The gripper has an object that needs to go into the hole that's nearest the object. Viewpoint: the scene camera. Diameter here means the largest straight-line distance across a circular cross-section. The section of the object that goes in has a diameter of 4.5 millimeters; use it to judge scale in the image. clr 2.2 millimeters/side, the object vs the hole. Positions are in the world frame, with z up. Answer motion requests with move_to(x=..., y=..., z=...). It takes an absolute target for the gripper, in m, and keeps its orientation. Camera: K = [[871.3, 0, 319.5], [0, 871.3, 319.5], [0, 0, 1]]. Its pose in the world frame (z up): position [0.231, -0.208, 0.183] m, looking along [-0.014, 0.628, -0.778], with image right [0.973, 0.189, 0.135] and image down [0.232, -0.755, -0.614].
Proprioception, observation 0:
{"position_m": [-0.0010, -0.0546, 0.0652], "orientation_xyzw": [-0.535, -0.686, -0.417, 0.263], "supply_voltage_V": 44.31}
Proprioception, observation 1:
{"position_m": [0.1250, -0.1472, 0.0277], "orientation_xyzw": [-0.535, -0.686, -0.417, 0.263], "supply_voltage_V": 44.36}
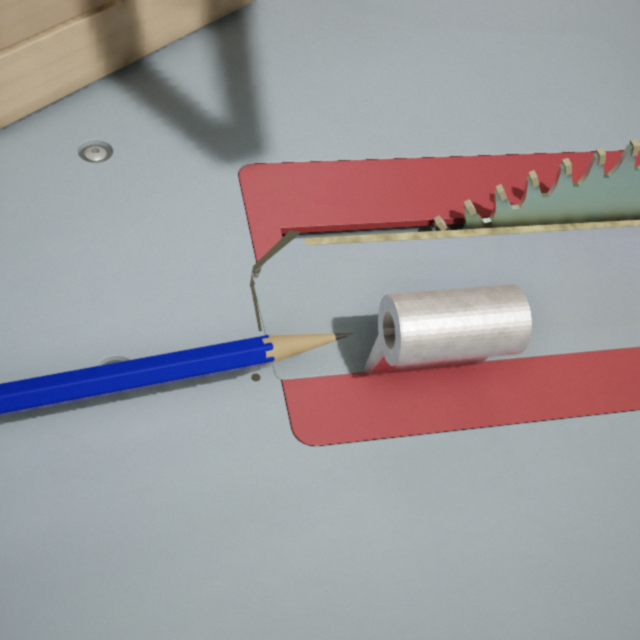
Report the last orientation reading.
[-0.535, -0.686, -0.417, 0.263]
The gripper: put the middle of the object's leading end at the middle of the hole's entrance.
move_to(x=0.1333, y=-0.1408, z=0.0240)
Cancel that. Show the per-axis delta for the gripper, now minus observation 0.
[0.1260, -0.0926, -0.0375]
